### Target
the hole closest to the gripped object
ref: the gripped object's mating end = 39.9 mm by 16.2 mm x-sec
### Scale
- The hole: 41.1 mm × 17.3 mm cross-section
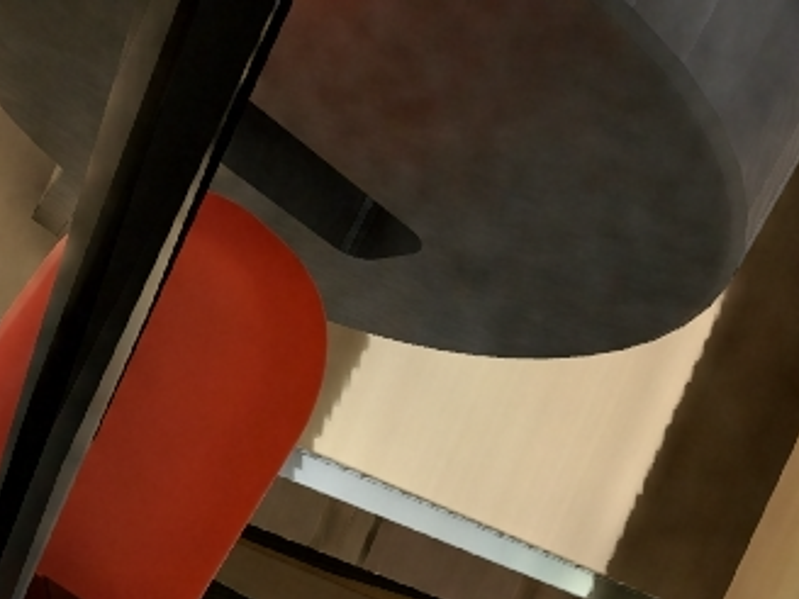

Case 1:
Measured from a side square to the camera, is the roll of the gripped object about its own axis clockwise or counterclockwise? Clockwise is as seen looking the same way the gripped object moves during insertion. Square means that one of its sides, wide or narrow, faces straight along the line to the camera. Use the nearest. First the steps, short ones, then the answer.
Across its leading end, its midline runs from (193, 181) to (305, 282)
Square to the camera, that would run from (186, 189) to (315, 278)
So it's rolled about 19° clockwise
Answer: clockwise
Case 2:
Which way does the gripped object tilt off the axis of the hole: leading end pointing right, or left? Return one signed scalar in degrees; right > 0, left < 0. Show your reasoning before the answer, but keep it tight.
Leading end at (251, 233)
30 mm back along its center line: (114, 440)
If it were straight, that would be at (138, 454)
The difference has a component of 28.1 px left
At about 7.97 px/mm, that's 28.1 / 7.97 = 3.5 mm
Its rear end leans asin(3.5 / 30) = 7° that way, so its leading end points right
Answer: 7
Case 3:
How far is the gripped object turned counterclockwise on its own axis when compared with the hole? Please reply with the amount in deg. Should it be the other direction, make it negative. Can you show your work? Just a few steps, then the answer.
Across its leading end, its midline runs from (193, 181) to (305, 282)
Matched to the hole, that would run from (194, 181) to (303, 282)
So it's rolled about 2° counterclockwise
Answer: 2
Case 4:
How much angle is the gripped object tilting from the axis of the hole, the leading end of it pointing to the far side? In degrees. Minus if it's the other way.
1
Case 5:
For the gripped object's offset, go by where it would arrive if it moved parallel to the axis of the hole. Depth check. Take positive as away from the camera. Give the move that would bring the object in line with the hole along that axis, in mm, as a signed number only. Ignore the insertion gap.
+5.4
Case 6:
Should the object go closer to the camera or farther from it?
Farther
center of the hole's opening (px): (282, 171)
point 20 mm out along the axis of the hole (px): (209, 315)
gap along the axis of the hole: 10.5 mm
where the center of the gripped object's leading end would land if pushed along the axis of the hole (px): (291, 153)
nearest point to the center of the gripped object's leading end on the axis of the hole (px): (244, 247)
